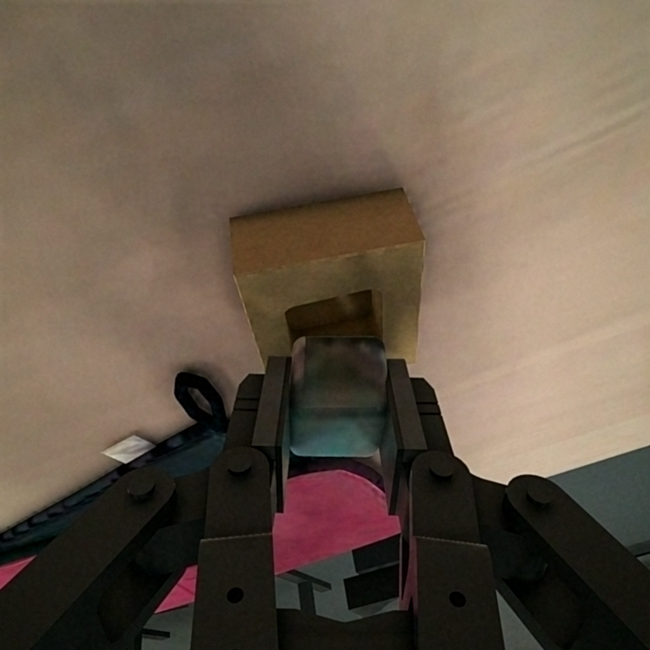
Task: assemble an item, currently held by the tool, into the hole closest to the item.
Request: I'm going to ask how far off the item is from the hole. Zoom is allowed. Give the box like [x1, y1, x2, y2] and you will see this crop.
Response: [210, 270, 460, 520]
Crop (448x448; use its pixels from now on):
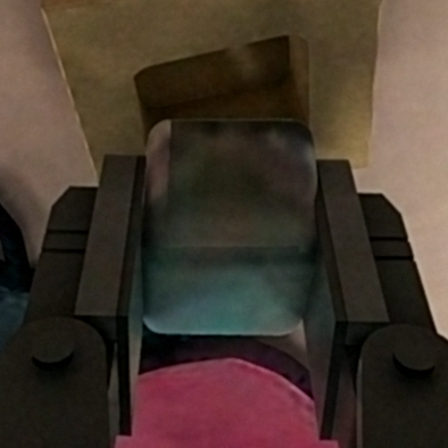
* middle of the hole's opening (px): (224, 109)
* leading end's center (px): (226, 160)
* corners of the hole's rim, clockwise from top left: (123, 64), (308, 30), (309, 147), (151, 177)
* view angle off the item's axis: 53°
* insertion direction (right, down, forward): [-0.16, -0.76, 0.64]
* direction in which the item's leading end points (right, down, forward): [0.01, -0.76, 0.65]
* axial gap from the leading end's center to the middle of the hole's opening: 5 mm
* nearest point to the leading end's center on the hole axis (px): (229, 131)
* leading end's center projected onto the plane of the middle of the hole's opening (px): (221, 139)

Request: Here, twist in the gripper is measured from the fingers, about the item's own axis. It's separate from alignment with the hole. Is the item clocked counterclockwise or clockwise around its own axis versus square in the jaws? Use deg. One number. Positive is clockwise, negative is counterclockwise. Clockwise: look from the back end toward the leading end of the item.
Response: 1

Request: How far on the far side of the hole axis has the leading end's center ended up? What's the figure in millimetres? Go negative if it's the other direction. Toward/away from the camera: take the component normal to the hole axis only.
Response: 8

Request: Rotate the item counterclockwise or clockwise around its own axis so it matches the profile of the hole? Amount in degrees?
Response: 8° counterclockwise

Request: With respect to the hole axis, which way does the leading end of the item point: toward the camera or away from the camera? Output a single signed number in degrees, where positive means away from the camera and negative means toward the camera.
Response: 2

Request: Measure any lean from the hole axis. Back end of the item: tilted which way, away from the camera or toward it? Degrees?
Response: Toward the camera, 2°

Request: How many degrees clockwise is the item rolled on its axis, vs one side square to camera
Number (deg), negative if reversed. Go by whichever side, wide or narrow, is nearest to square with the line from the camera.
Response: 4

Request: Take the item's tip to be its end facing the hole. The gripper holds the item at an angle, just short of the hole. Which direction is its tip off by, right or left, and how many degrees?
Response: Right, 10 degrees

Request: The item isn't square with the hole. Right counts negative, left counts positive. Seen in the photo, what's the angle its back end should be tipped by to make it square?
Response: -10°
